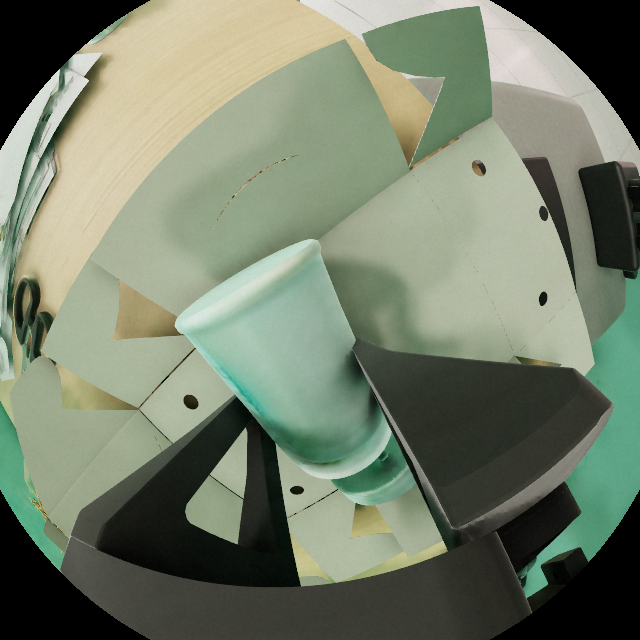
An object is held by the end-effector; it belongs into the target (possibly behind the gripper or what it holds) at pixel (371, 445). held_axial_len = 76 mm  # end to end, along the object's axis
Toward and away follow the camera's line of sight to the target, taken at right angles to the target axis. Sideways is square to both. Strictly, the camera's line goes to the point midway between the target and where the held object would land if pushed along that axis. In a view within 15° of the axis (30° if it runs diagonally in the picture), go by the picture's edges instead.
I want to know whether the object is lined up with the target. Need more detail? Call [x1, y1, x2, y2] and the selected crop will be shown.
[150, 190, 470, 510]
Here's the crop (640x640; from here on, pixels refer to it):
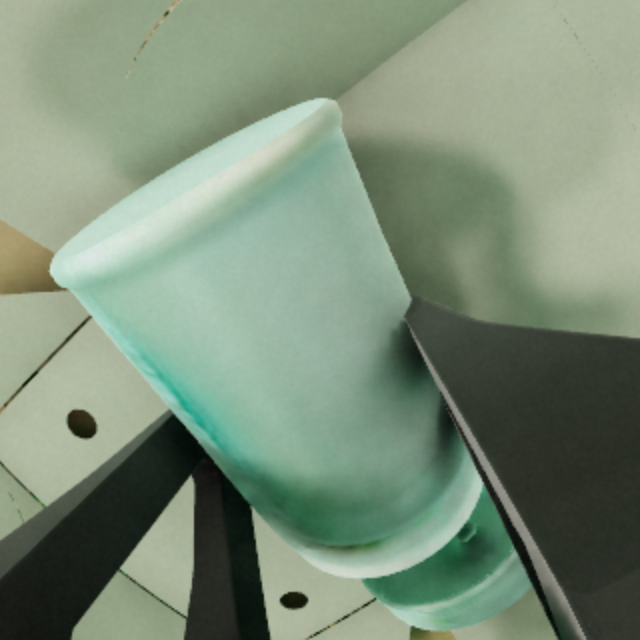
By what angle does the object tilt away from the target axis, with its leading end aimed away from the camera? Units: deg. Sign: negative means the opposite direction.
+14
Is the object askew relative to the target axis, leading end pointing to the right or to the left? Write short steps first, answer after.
Leading end at [380, 484]
50 mm back along its center line: [265, 308]
If it were straight, that would be at [220, 321]
The difference has a component of 41.0 px to the right
At about 5.56 px/mm, that's 41.0 / 5.56 = 7.4 mm
Its rear end leans asin(7.4 / 50) = 9° that way, so its leading end points to the left
=> left
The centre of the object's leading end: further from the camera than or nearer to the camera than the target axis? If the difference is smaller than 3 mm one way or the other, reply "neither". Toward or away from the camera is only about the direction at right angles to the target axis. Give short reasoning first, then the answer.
Leading end at [380, 484], target at [443, 511]
Gap along the axis ≈ 15.5 mm
Pushed straight in, it lands at [420, 520]
Its miss has a component of 9.9 px further from the camera
Scale that way ≈ 2.67 px/mm
Offset = 9.9 / 2.67 = 3.7 mm
=> further
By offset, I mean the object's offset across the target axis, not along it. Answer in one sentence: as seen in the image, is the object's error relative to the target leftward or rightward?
Its error is leftward.
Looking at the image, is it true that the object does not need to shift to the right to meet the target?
No
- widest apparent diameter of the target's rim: 209 px
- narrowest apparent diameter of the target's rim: 132 px
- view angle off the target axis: 50°
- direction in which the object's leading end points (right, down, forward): [0.43, 0.82, 0.38]
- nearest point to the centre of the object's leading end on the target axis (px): [405, 473]
